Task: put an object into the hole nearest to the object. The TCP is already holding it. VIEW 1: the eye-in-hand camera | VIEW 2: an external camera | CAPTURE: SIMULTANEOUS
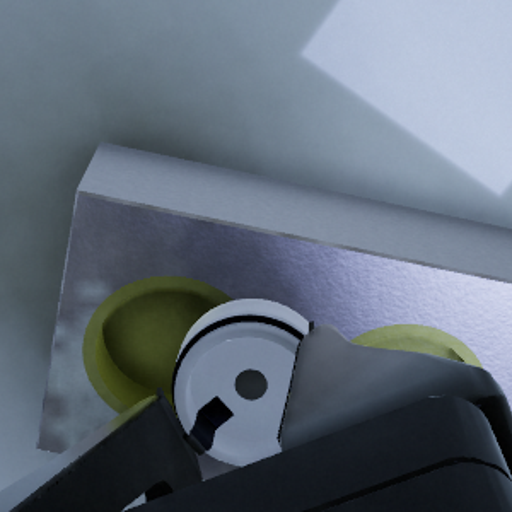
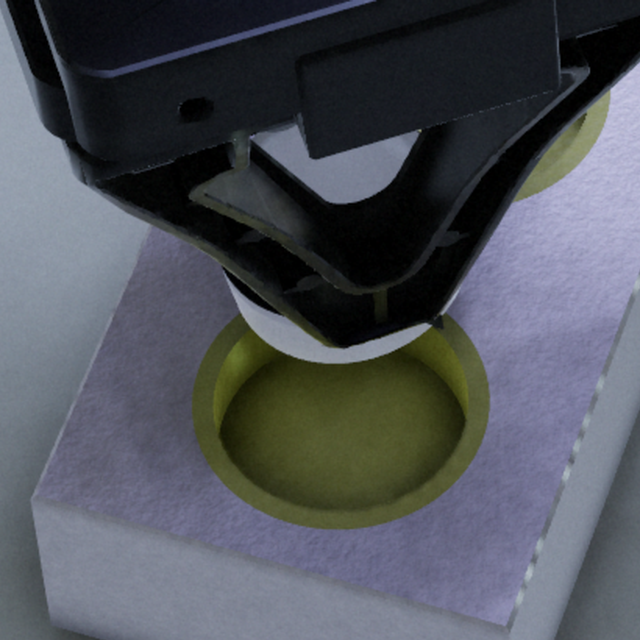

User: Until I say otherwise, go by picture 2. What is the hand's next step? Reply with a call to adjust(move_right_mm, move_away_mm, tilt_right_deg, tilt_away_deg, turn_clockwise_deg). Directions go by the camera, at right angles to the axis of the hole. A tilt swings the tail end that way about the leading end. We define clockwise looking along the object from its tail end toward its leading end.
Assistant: adjust(-2.1, -14.9, 11, 1, 0)
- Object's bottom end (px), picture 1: [252, 370]
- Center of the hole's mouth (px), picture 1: [171, 355]
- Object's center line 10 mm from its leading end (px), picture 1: [250, 391]
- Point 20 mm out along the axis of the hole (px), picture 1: [161, 417]
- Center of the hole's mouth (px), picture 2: [340, 402]
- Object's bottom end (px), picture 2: [351, 260]
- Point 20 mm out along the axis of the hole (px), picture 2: [334, 301]
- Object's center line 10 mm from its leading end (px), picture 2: [331, 212]
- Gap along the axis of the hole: 5.4 mm
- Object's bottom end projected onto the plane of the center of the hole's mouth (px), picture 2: [353, 287]
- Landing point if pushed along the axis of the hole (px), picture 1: [252, 354]
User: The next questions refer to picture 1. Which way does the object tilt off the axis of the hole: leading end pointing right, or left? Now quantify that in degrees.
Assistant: Right, 3°
